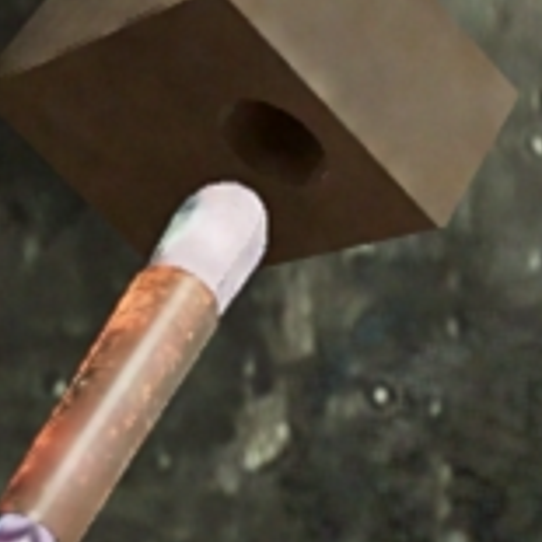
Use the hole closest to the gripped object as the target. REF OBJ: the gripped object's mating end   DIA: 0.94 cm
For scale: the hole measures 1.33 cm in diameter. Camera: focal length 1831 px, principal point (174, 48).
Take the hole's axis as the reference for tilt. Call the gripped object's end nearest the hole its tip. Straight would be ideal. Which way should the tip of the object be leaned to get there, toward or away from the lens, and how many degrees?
Toward the lens, 11°
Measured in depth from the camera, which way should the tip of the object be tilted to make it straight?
Toward the camera
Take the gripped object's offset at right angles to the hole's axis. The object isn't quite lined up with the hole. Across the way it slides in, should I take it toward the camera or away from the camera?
away
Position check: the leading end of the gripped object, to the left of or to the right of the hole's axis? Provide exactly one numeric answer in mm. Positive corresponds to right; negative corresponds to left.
0.5
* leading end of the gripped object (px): (242, 196)
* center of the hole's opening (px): (272, 143)
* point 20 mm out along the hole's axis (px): (182, 279)
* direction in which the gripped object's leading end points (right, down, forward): [0.42, -0.58, 0.70]
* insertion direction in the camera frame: [0.49, -0.67, 0.55]
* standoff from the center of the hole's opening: 10.3 mm
